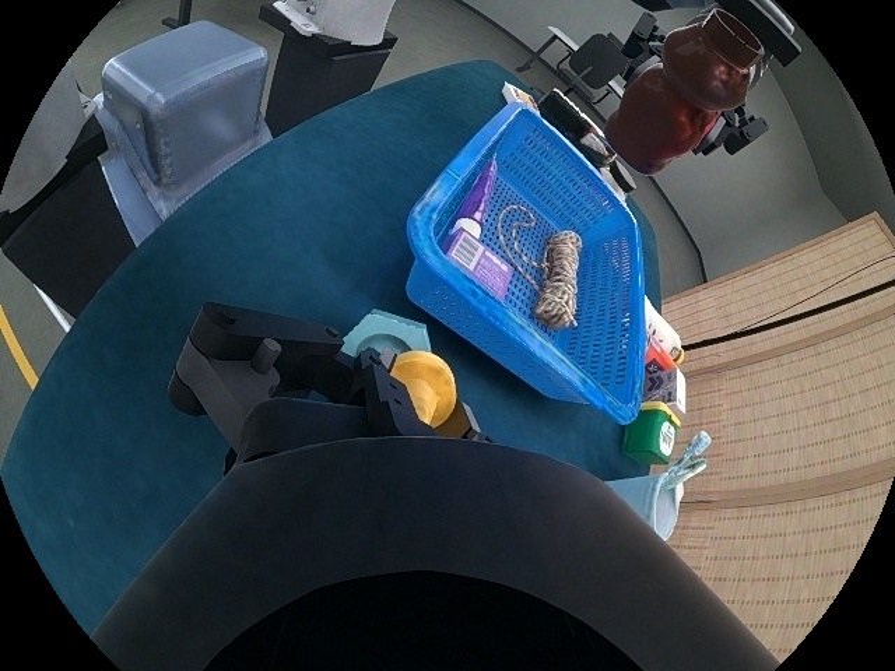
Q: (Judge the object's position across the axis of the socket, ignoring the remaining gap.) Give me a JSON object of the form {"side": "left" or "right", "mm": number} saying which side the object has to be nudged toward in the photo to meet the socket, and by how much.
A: {"side": "left", "mm": 22.0}
